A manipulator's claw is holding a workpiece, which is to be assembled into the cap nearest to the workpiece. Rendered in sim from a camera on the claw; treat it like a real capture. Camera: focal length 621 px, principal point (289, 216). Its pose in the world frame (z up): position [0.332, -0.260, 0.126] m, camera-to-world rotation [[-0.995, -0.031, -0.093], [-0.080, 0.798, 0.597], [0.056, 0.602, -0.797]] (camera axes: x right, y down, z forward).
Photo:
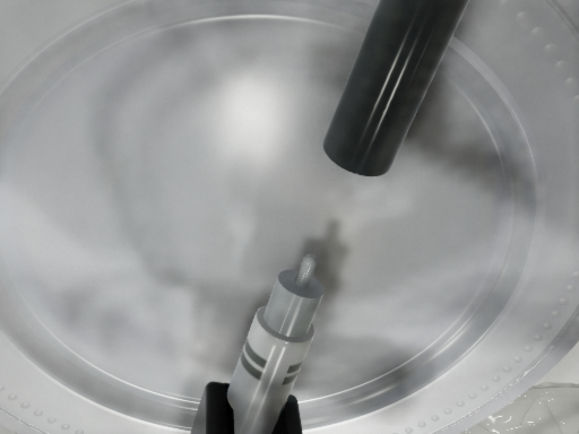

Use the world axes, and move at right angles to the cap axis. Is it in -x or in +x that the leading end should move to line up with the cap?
-x
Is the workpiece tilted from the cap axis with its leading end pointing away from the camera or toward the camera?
away
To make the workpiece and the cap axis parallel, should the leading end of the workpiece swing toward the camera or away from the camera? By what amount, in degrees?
toward, 15°
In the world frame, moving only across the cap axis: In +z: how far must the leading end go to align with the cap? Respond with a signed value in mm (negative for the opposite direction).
-5.4
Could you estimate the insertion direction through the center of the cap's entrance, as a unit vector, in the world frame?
[-0.19, -0.98, 0.07]
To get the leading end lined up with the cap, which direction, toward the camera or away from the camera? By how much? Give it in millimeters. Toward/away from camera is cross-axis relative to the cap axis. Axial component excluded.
away, 5.8 mm
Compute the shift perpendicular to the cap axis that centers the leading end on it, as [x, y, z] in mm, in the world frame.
[-2.1, 0.0, -5.4]
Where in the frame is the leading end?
(312, 255)
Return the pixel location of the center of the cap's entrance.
(357, 153)
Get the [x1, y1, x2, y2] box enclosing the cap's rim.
[324, 132, 389, 175]
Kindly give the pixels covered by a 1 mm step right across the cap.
4.8
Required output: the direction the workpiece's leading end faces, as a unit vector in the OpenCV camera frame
[0.31, -0.86, -0.41]
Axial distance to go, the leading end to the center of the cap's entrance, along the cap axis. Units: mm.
25.6 mm
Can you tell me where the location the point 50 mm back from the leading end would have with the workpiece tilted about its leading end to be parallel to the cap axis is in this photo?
(258, 380)
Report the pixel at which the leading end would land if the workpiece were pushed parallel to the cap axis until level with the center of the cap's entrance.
(350, 167)
